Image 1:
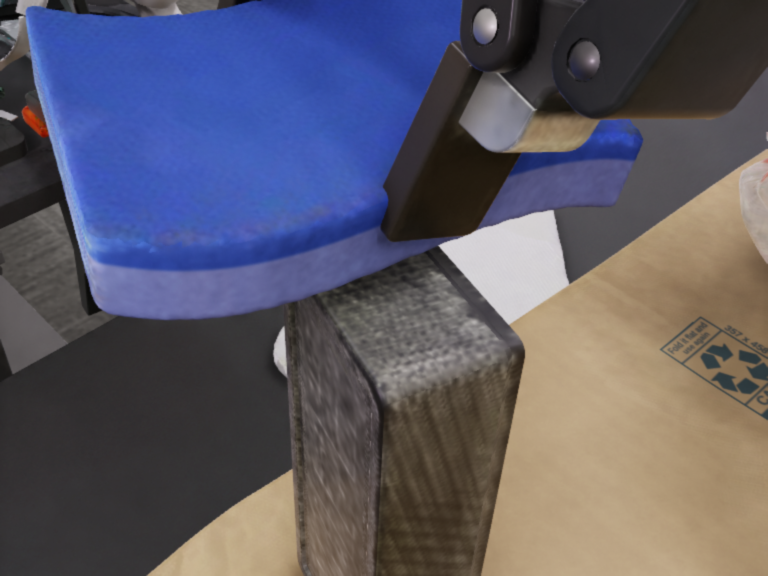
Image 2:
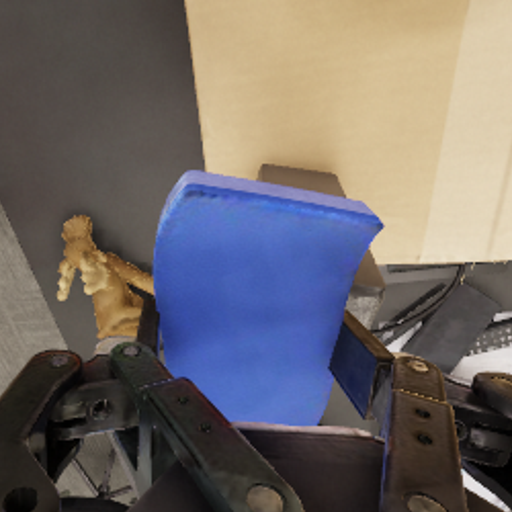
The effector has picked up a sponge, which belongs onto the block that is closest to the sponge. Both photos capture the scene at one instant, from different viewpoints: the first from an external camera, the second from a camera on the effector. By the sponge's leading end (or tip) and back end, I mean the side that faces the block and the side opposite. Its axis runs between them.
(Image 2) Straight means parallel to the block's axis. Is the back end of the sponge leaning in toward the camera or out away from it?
toward

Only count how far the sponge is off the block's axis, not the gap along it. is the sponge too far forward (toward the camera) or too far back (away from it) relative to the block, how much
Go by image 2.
too far forward, 10 mm

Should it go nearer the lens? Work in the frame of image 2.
No

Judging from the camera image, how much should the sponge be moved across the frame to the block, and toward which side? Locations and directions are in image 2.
30 mm toward the right

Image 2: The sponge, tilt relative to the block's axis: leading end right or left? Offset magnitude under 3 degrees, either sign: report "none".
left

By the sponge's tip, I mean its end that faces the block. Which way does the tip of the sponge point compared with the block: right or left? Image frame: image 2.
Left

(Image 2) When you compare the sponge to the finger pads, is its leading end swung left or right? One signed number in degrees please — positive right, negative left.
0.3
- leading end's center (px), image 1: [334, 156]
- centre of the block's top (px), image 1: [395, 288]
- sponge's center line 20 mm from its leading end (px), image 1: [347, 77]
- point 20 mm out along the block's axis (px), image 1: [400, 206]
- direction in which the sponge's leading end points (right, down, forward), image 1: [-0.17, 0.68, 0.71]
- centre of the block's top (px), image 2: [316, 309]
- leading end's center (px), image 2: [242, 311]
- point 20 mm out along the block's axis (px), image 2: [322, 342]
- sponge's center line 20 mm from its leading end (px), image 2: [249, 345]
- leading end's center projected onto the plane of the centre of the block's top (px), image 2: [242, 293]
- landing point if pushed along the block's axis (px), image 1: [334, 202]
